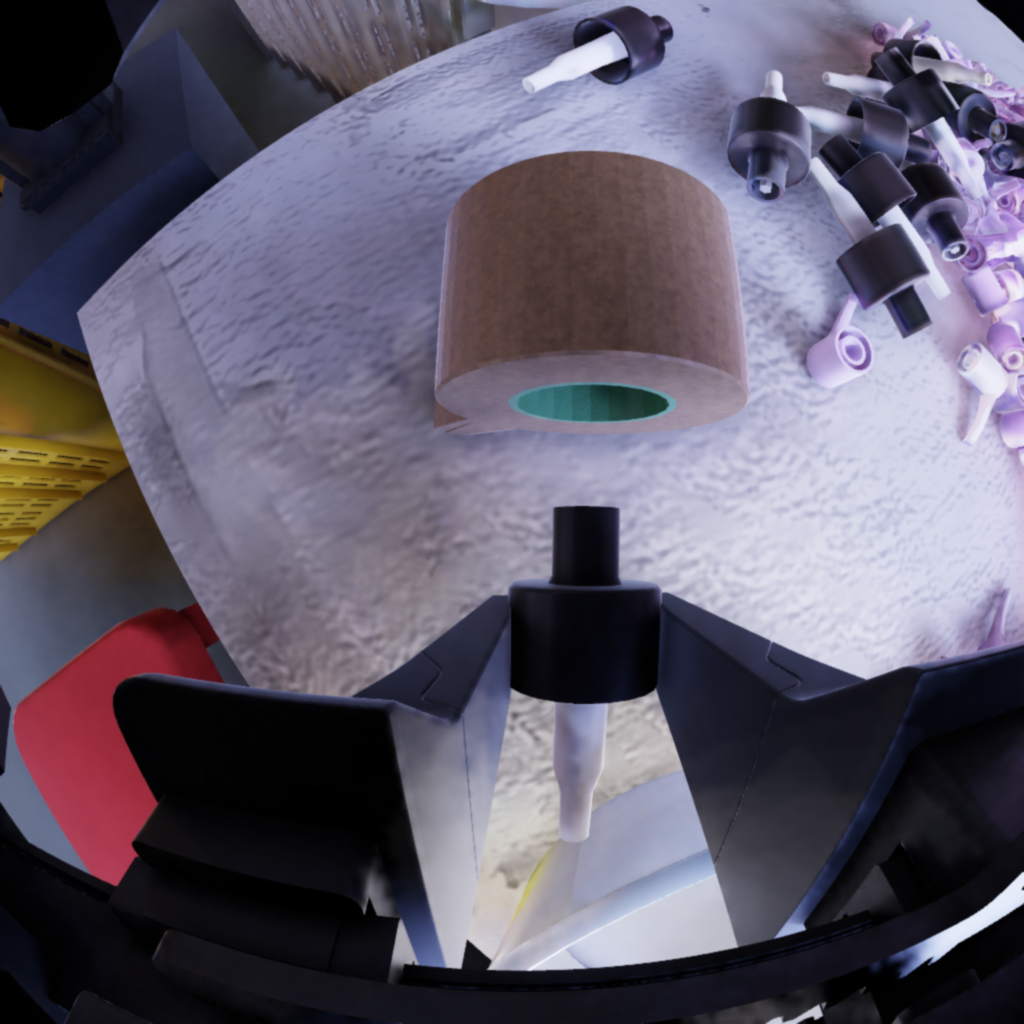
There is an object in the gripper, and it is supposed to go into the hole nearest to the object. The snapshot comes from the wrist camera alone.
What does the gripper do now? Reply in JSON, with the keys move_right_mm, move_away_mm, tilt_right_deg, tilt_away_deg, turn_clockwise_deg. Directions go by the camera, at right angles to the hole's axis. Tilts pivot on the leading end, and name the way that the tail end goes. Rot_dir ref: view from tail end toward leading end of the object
{"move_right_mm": 1.1, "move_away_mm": 4.3, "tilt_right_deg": -1, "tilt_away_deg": 1, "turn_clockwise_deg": 0}
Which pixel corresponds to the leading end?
(586, 508)
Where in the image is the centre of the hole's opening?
(592, 405)
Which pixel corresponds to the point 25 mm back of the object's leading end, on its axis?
(583, 632)
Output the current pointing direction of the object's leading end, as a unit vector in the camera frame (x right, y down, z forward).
[0.02, -1.00, 0.05]
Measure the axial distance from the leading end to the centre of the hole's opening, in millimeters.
22.0
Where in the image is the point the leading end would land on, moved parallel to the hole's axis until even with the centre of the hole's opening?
(587, 400)
